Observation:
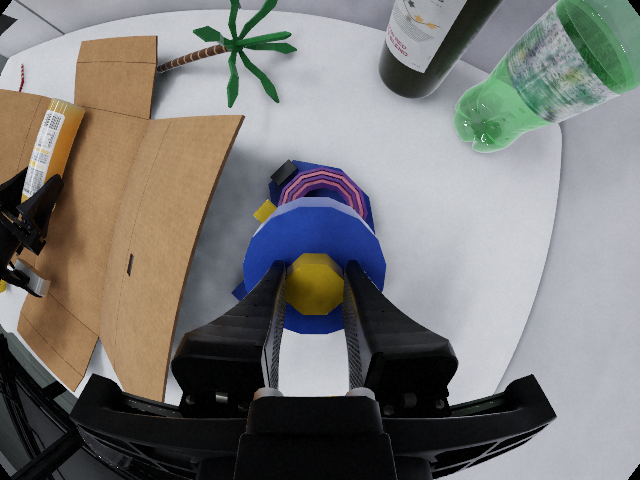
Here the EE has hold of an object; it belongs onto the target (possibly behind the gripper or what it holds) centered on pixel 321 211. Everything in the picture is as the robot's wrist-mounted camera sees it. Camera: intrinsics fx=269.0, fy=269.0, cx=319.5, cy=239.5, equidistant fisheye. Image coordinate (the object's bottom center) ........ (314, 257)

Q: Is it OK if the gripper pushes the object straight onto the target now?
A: Not yet. Tilt the object's upper end 2.8° left and 16.5° up in the image, pivoting on its bottom. Move the object 3 mm right and 28 mm up in the image. Then slide it straight on.
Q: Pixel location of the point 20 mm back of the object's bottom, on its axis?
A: (314, 272)
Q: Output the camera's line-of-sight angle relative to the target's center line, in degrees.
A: 4.1
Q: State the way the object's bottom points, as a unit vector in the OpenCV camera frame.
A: [-0.02, -0.32, 0.95]
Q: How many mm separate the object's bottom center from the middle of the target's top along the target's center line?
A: Can't tell exactly when looking along the axis: probably 12 to 32 mm. A side view would help.
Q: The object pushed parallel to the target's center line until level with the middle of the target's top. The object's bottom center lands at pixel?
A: (316, 253)
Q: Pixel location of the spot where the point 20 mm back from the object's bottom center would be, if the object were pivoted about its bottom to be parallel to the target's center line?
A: (312, 261)
